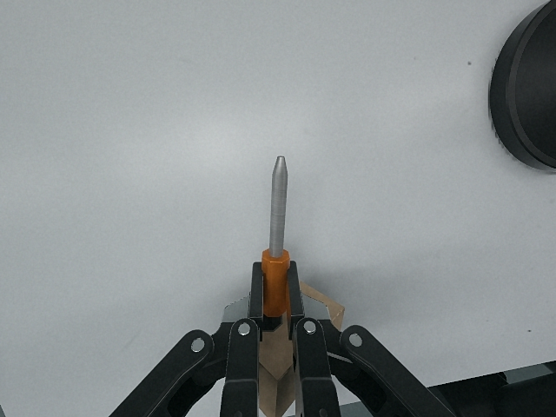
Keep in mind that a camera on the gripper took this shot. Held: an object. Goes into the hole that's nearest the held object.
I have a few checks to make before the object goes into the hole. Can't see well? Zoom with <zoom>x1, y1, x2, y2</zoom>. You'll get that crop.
<zoom>190, 220, 350, 380</zoom>
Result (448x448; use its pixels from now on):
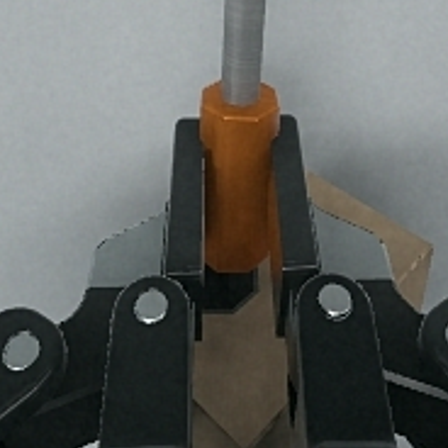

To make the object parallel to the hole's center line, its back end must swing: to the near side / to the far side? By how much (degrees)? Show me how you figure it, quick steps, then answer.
Leading end at (232, 247)
50 mm back along its center line: (242, 51)
If it were straight, that would be at (242, 52)
The difference has a component of 0.6 px to the far side
At about 2.42 px/mm, that's 0.6 / 2.42 = 0.2 mm
Its back end leans asin(0.2 / 50) = 0° that way
=> 0 degrees

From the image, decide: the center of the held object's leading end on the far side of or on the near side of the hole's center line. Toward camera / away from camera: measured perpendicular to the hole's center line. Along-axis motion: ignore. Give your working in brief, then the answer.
Leading end at (232, 247), hole at (214, 276)
Gap along the axis ≈ 4.9 mm
Pushed straight in, it lands at (231, 264)
Its miss has a component of 12.6 px to the far side
Scale that way ≈ 3.53 px/mm
Offset = 12.6 / 3.53 = 3.6 mm
=> Far side

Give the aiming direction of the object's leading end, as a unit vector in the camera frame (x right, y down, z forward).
[-0.05, 0.93, 0.35]

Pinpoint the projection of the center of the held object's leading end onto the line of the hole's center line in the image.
(215, 259)
